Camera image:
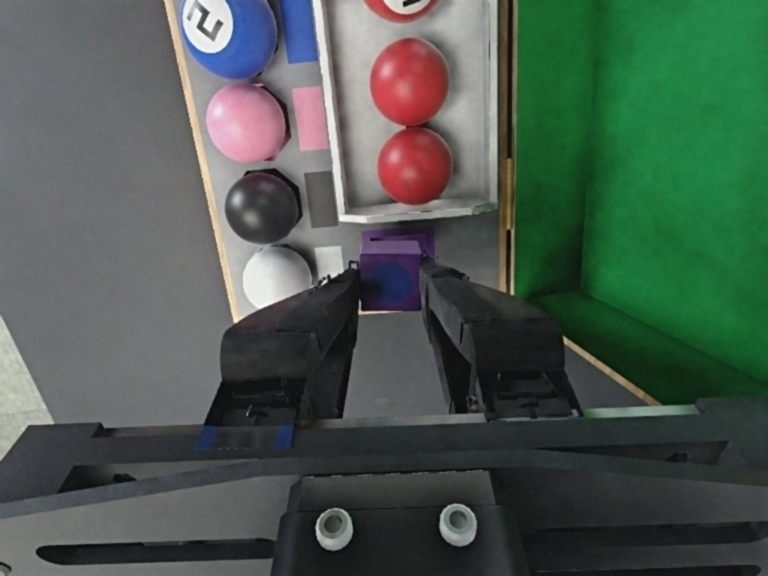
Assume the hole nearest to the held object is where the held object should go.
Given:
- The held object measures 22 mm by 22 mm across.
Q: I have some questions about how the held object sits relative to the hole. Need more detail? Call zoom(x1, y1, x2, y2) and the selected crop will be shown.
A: zoom(310, 160, 450, 300)
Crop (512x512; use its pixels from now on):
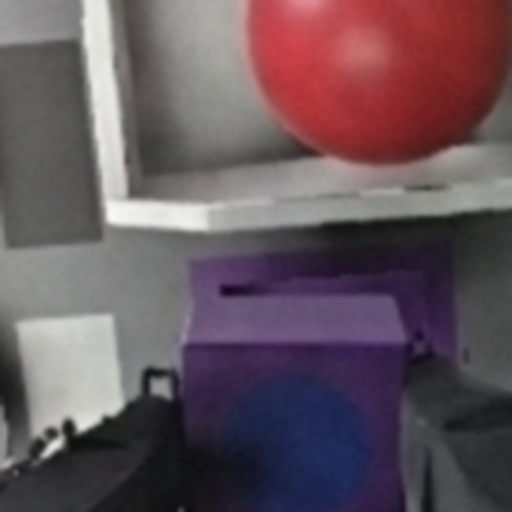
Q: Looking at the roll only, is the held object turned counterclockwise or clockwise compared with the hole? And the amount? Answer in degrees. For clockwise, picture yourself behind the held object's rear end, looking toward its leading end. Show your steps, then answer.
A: Across its leading end, its midline runs from (194, 392) to (392, 390)
Matched to the hole, that would run from (195, 398) to (392, 385)
So it's rolled about 3° clockwise
Final answer: clockwise, 3°
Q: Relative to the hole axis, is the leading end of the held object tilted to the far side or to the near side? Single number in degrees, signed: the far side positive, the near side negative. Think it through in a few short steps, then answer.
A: If it were straight, the held object would be seen about 17° from end-on
It's seen about 15° from end-on
Its rear end leans 17 - 15 = 2° to the near side, so its leading end points to the far side
Final answer: 2
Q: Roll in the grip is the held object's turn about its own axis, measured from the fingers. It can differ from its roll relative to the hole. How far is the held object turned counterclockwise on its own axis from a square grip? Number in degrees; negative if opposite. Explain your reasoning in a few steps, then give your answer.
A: Across its leading end, its midline runs from (194, 392) to (392, 390)
Square in the fingers, that would run from (195, 396) to (392, 387)
So it's rolled about 2° clockwise
Final answer: -2
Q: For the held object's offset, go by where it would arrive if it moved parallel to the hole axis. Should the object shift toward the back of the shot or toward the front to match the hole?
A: Toward the back
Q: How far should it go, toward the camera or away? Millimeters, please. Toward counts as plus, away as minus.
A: -4.4 mm
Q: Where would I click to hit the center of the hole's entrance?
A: (328, 376)
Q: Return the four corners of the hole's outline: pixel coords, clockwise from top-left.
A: (218, 284), (427, 271), (434, 465), (234, 476)
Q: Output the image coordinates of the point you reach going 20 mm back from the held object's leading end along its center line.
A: (295, 445)
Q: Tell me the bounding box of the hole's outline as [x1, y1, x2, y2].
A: [218, 271, 434, 476]
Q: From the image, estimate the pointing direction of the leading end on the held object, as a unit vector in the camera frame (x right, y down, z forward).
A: [0.01, -0.31, 0.95]
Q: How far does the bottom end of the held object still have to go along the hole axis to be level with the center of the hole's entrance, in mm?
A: 21.2 mm
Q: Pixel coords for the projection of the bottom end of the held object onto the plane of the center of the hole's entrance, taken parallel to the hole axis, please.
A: (296, 342)
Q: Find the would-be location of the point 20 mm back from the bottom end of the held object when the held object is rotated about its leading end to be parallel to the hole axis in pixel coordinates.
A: (291, 449)
